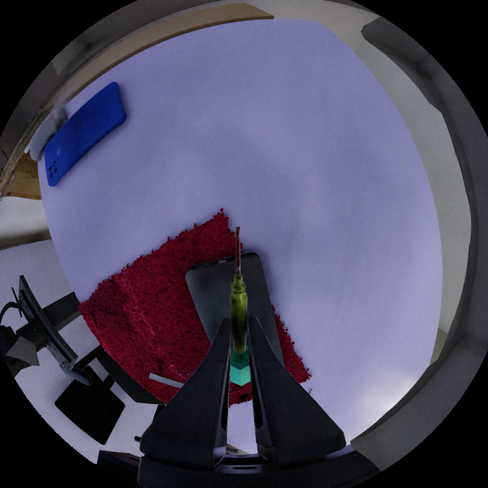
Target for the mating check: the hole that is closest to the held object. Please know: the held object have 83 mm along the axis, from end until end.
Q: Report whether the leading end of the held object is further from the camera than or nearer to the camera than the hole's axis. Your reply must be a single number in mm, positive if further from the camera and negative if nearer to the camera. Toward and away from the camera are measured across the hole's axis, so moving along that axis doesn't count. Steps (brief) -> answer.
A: Leading end at (239, 349), hole at (239, 357)
Gap along the axis ≈ 11.7 mm
Pushed straight in, it lands at (240, 356)
Its miss has a component of 1.0 px further from the camera
Scale that way ≈ 1.22 px/mm
Offset = 1.0 / 1.22 = 0.8 mm
=> 0.8
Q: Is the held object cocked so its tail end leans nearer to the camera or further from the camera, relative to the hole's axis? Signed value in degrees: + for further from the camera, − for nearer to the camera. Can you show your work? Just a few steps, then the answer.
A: If it were straight, the held object would be seen about 27° from end-on
It's seen about 33° from end-on
Its tail end leans 33 - 27 = 6° further from the camera, so its leading end points nearer to the camera
=> 6
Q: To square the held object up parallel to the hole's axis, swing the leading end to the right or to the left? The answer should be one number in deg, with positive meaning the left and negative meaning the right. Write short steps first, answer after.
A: Leading end at (239, 349)
50 mm back along its center line: (238, 291)
If it were straight, that would be at (236, 299)
The difference has a component of 2.3 px to the right
At about 2.13 px/mm, that's 2.3 / 2.13 = 1.1 mm
Its tail end leans asin(1.1 / 50) = 1° that way, so its leading end points to the left
=> -1
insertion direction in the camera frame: [0.01, 0.86, 0.50]
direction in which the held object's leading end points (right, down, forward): [0.00, 0.91, 0.41]
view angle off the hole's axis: 25 degrees
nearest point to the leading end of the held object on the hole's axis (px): (239, 350)
